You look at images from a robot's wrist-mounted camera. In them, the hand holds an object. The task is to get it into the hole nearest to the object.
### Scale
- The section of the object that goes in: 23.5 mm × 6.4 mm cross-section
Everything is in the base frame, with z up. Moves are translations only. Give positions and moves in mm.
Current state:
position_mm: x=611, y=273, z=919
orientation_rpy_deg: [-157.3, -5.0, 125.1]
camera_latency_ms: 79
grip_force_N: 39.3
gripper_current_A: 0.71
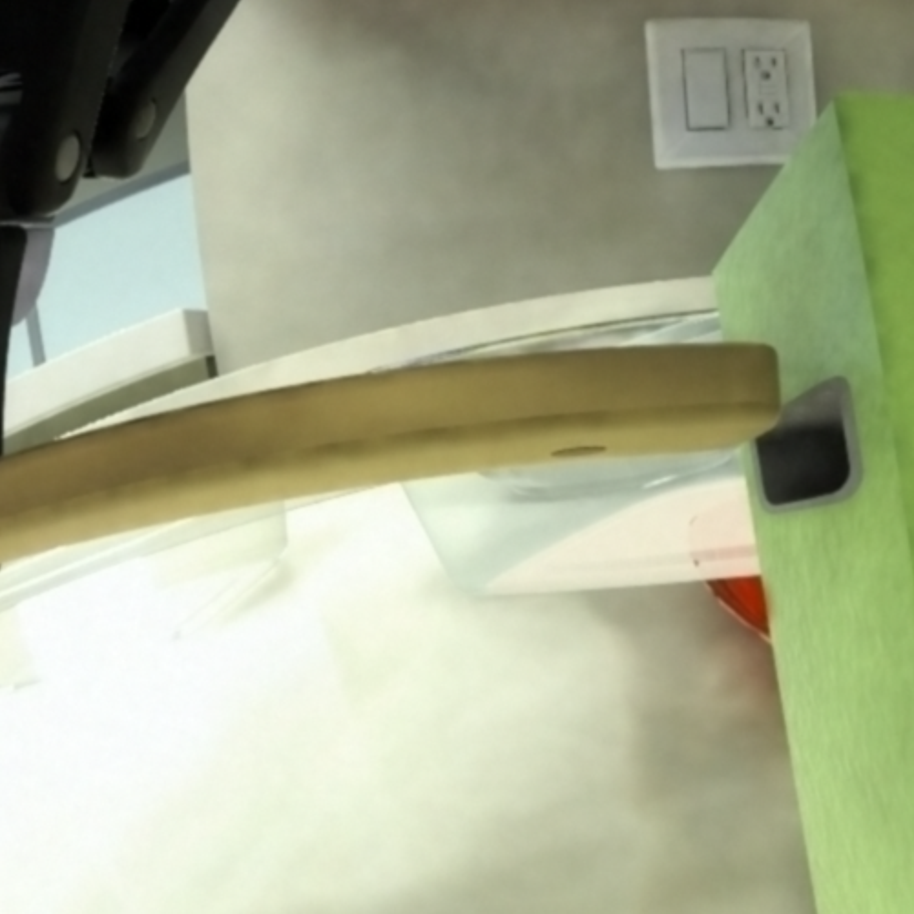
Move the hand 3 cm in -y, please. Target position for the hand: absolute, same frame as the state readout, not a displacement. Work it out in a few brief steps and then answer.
Now at x=611, y=273, z=919
Move by x=0, y=-30, z=0
x: 611 + 0 = 611
y: 273 - 30 = 243
z: 919 + 0 = 919
Final answer: x=611, y=243, z=919
